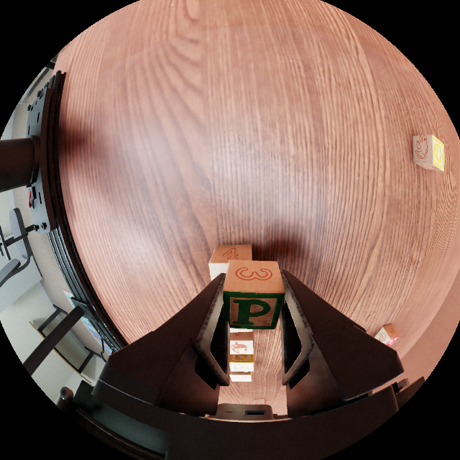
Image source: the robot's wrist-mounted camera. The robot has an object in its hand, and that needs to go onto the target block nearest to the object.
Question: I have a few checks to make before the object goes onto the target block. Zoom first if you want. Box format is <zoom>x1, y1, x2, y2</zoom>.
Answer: <zoom>180, 210, 320, 350</zoom>
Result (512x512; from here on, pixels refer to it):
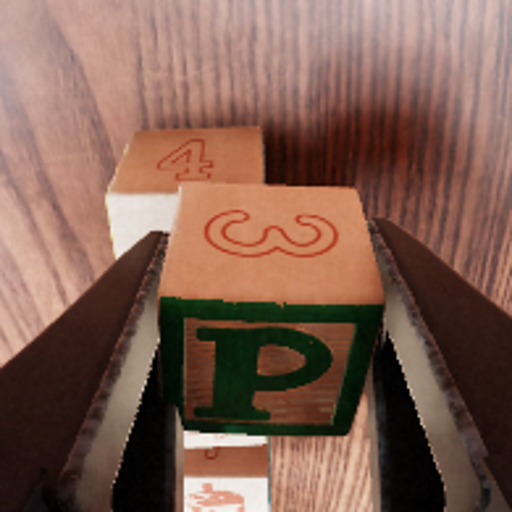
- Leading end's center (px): [263, 253]
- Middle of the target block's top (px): [188, 259]
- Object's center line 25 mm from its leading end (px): [264, 355]
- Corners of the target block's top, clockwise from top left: [102, 194], [264, 191], [267, 315], [123, 316]
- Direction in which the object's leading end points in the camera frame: [0.10, -0.36, 0.93]
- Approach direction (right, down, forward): [0.10, -0.33, 0.94]
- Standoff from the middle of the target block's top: 0.0067 m
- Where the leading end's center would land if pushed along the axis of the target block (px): [262, 232]
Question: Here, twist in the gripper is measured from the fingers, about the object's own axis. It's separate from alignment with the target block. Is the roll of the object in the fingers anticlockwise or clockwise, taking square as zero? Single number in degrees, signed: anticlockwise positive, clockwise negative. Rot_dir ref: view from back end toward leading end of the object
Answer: -6
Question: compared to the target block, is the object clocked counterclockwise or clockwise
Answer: clockwise
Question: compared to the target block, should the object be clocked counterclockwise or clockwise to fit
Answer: counterclockwise
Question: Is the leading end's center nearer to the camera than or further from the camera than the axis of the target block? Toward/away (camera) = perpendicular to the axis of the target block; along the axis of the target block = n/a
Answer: Nearer
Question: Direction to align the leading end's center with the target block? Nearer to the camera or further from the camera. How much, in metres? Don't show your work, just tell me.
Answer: Further, 0.0075 m
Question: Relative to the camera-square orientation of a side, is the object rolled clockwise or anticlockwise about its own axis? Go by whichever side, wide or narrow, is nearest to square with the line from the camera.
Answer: Clockwise
